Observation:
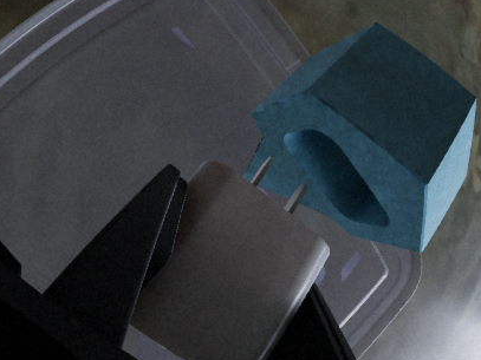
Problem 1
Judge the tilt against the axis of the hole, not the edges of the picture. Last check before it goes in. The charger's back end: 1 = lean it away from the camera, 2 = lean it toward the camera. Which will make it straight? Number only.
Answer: 1
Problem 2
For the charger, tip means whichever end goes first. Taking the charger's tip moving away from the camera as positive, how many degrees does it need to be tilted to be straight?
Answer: -7.2°
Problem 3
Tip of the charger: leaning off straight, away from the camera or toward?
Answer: Away
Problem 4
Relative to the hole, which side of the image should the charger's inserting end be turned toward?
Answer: Right
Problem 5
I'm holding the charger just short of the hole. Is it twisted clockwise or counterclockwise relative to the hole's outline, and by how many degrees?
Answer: Counterclockwise, 13.1 degrees.
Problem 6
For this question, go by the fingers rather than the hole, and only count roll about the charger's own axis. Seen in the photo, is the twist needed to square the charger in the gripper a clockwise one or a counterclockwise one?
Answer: It's a clockwise twist.
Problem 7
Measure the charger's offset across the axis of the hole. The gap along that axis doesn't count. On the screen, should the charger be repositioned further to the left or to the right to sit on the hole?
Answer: It should be repositioned further to the right.
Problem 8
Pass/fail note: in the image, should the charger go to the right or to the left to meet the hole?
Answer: To the right
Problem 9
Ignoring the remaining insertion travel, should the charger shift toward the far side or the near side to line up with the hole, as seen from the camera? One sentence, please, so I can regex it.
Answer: It should shift toward the far side.
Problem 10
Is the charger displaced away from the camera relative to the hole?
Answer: No
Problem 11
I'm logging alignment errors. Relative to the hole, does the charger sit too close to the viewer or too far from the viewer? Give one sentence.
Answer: It sits too close to the viewer.
